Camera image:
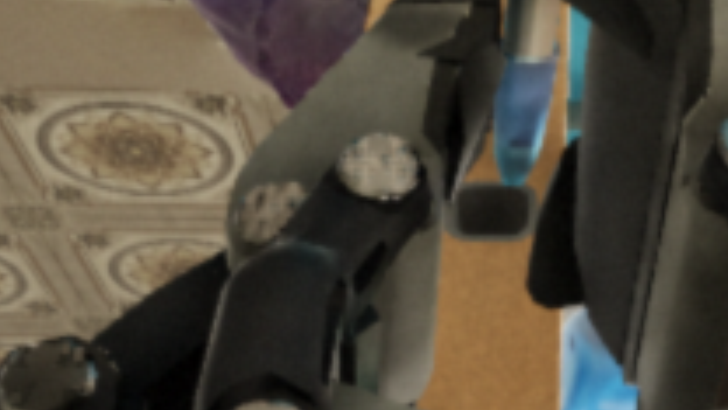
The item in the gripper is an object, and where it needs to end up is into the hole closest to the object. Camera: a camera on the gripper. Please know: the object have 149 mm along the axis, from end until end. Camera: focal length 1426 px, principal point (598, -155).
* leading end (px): (512, 181)
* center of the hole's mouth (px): (491, 210)
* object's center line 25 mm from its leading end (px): (520, 119)
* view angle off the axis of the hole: 27°
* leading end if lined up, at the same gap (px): (489, 189)
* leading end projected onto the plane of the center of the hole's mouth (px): (513, 202)
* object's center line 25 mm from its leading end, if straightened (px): (509, 101)

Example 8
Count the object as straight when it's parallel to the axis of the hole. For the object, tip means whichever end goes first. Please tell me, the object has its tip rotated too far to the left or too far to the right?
Too far to the left.

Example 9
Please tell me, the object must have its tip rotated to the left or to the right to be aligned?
To the right.

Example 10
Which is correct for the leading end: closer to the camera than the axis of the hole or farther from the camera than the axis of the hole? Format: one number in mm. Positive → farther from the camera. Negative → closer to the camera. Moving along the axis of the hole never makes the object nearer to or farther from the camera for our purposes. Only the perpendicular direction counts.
+1.2

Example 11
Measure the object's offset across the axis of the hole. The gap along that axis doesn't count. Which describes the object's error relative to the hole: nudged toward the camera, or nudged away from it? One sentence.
It's nudged away from the camera.

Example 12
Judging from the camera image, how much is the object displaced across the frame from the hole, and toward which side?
3.9 mm toward the right

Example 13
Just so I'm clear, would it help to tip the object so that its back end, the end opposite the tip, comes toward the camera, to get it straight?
No

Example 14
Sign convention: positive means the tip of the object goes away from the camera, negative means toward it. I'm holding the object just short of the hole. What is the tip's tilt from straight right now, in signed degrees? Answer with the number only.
7
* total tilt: 8°
